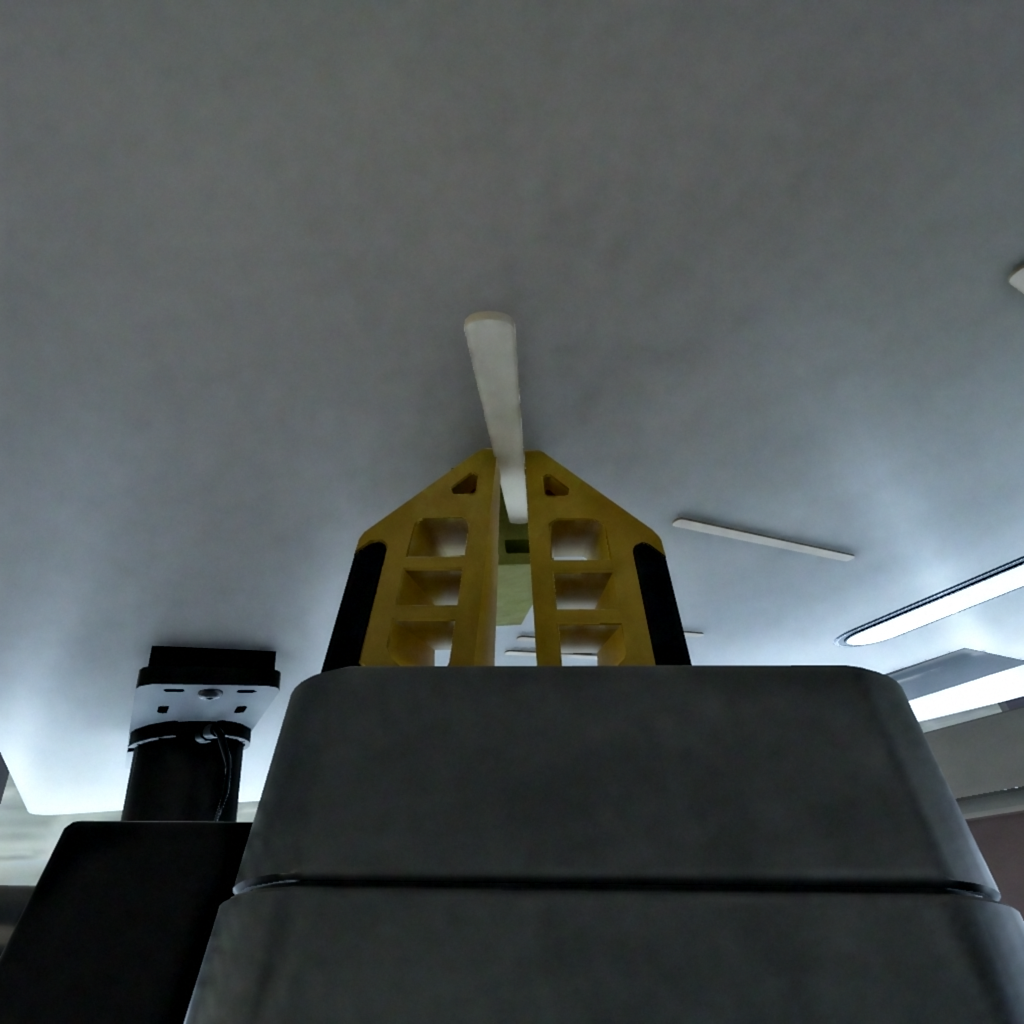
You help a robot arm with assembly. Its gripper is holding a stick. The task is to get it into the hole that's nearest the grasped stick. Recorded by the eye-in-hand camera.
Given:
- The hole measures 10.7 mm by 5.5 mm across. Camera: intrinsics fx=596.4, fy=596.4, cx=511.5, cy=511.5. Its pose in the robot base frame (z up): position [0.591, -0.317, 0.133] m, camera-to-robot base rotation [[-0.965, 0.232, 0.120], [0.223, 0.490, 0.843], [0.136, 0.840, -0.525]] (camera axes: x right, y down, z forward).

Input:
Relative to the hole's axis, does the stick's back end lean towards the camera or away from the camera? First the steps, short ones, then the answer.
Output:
Leading end at (519, 522)
50 mm back along its center line: (514, 488)
If it were straight, that would be at (556, 429)
The difference has a component of 59.0 px towards the camera
At about 2.73 px/mm, that's 59.0 / 2.73 = 21.6 mm
Its back end leans asin(21.6 / 50) = 26° that way, so its leading end points away from the camera
Answer: Towards
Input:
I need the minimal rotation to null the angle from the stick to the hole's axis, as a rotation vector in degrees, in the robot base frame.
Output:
[18, -9, -16]
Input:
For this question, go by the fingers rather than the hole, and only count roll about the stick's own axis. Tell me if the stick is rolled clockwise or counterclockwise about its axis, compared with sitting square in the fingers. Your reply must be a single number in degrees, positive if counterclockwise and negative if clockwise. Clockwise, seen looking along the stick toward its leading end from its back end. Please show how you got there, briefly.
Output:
Across its leading end, its midline runs from (511, 522) to (526, 522)
Square in the fingers, that would run from (511, 522) to (526, 521)
So it's rolled about 1° clockwise
Answer: -1
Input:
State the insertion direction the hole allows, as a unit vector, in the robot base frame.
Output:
[0.42, 0.91, 0.00]
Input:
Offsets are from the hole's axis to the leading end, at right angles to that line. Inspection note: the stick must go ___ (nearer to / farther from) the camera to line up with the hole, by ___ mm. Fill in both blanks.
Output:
Nearer to, 7.4 mm
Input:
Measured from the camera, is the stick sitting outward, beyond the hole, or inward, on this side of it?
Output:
Outward
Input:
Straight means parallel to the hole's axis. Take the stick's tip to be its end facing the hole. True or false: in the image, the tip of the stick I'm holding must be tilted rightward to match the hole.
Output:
False
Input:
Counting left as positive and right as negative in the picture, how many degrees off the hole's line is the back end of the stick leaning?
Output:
5°
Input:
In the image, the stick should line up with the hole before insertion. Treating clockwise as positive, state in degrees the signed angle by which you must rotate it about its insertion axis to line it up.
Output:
-7°
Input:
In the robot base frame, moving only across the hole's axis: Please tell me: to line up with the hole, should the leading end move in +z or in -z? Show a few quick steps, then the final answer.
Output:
Move right ≈ 3.6 mm, along [-0.80, 0.37, 0.46]
Move away from the camera ≈ -7.4 mm, along [-0.42, 0.20, -0.89]
z: 3.6 × 0.46 + -7.4 × -0.89 = 8.2 mm
Answer: +z
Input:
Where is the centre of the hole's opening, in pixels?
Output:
(520, 546)
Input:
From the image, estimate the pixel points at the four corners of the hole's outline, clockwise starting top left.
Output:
(504, 539), (533, 539), (536, 552), (506, 553)
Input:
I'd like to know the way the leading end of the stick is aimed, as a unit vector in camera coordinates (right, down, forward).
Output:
[0.04, 0.20, 0.98]
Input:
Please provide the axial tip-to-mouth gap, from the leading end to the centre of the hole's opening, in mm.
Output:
2.9
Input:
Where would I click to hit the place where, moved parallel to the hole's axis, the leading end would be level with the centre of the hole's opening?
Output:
(517, 526)
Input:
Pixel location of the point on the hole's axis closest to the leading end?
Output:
(521, 542)
